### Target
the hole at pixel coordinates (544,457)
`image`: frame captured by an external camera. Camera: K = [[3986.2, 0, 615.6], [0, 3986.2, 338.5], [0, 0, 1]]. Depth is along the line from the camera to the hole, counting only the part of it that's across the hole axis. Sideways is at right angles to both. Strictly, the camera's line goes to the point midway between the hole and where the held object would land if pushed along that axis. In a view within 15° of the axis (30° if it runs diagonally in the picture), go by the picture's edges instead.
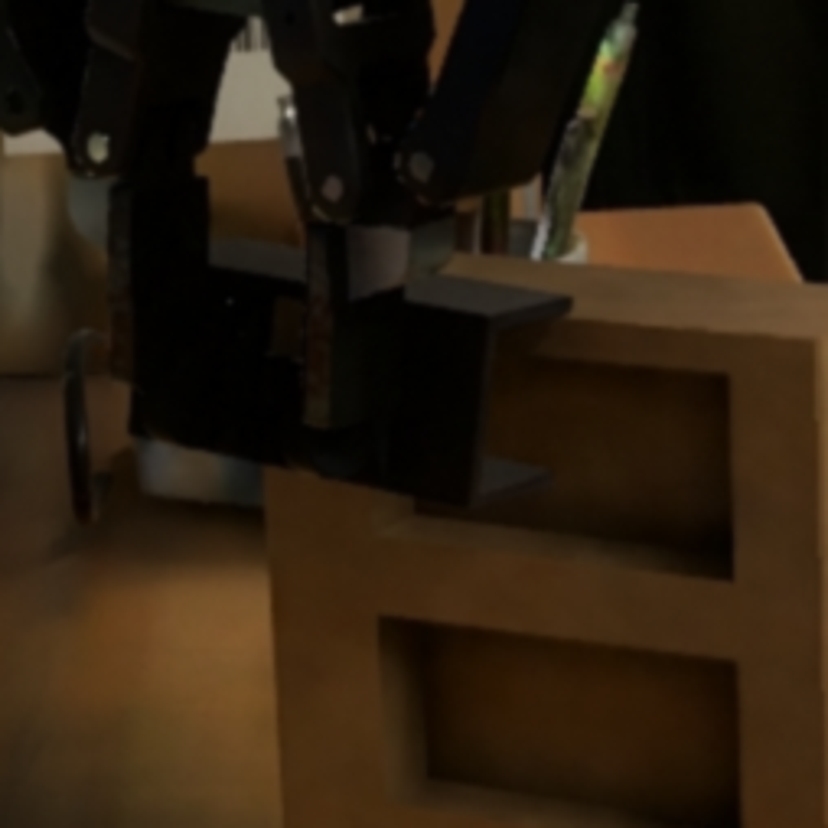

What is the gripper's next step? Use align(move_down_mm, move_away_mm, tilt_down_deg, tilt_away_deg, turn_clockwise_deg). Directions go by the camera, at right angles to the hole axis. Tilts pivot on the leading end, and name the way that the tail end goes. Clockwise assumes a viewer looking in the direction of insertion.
align(29.1, -19.4, 6, 4, -5)
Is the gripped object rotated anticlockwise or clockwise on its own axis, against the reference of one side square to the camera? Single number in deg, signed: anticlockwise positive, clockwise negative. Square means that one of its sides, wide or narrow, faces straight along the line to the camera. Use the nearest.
-19
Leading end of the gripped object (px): (391, 357)
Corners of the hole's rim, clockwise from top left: (361, 336), (728, 373), (735, 582), (372, 535)
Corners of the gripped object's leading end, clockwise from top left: (234, 232), (574, 296), (555, 487), (218, 415)
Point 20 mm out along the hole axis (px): (490, 483)
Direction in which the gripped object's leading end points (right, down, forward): [0.48, -0.10, 0.87]
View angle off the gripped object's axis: 33 degrees
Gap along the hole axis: 4 mm
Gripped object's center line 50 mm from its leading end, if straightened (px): (242, 420)
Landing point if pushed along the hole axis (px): (404, 352)
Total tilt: 7 degrees
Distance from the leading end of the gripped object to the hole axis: 35 mm
